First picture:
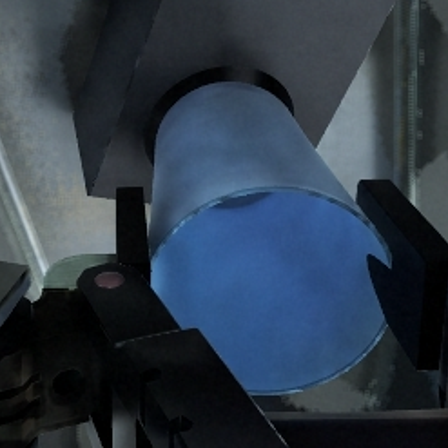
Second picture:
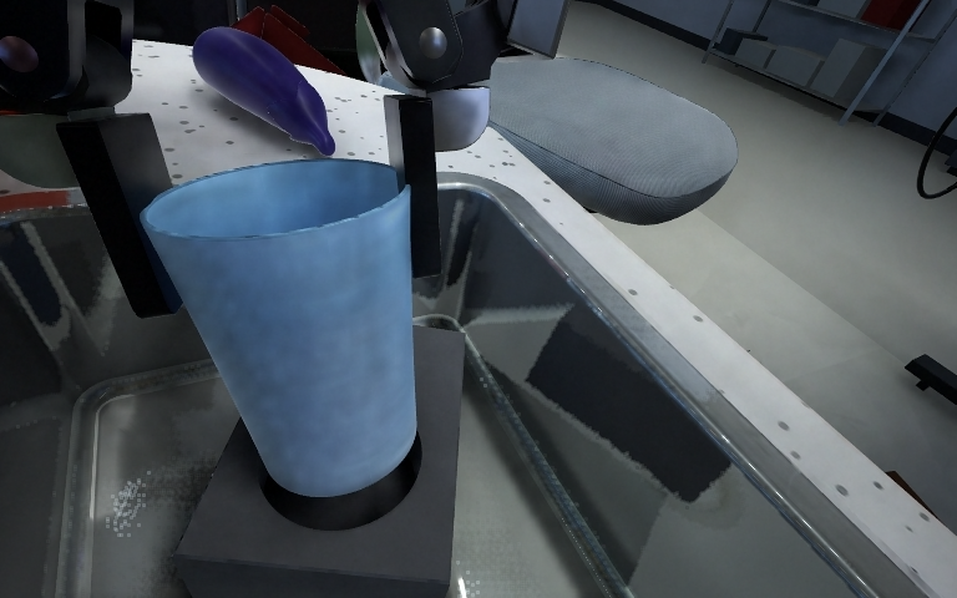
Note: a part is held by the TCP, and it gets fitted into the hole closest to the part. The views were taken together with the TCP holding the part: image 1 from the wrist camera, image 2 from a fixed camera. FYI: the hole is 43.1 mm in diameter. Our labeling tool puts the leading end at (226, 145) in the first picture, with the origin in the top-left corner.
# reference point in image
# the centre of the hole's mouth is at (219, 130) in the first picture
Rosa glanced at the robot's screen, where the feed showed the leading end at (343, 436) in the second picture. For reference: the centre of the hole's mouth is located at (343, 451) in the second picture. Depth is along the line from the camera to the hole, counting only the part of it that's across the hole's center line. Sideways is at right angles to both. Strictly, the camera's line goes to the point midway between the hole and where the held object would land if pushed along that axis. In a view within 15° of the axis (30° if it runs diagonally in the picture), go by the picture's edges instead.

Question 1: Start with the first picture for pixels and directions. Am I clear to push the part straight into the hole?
No. Swing the part's rear end 4° right and 15° away from the camera, pivoting on its leading end. Then slide it straight in.
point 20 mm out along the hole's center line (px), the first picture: (239, 177)
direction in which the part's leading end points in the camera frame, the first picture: [0.03, -0.37, 0.93]
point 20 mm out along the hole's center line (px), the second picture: (343, 406)
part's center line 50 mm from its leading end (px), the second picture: (302, 266)
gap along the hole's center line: 7.0 mm
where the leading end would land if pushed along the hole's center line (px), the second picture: (343, 451)
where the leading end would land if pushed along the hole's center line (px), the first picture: (219, 130)
